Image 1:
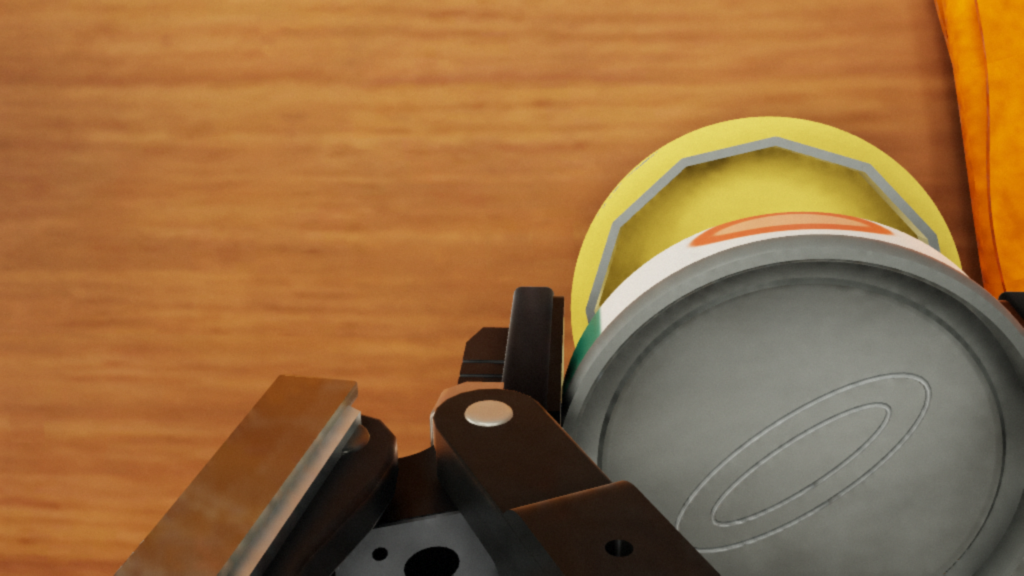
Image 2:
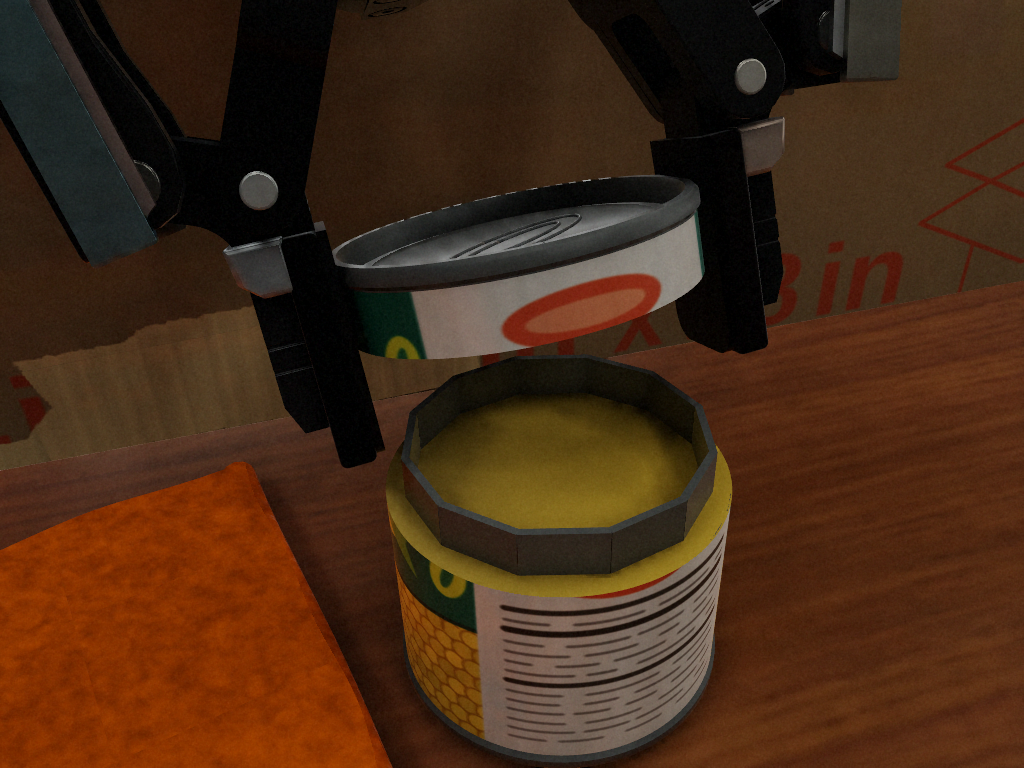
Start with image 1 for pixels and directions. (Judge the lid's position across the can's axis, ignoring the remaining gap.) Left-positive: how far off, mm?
-1.8 mm
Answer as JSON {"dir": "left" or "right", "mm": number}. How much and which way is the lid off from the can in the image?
{"dir": "right", "mm": 1.8}
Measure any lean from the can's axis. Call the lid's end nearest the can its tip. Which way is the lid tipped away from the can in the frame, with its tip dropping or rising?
rising
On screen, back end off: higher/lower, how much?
Lower, 14°
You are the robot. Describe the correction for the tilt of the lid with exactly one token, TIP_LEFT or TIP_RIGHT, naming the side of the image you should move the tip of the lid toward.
TIP_RIGHT
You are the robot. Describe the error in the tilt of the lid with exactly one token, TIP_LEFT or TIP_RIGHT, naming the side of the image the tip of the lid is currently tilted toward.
TIP_LEFT
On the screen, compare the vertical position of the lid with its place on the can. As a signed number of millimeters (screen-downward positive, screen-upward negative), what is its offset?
+12.5 mm
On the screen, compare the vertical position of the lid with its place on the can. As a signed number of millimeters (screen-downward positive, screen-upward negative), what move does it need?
-12.5 mm
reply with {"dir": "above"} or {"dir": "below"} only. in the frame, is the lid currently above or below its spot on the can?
{"dir": "below"}
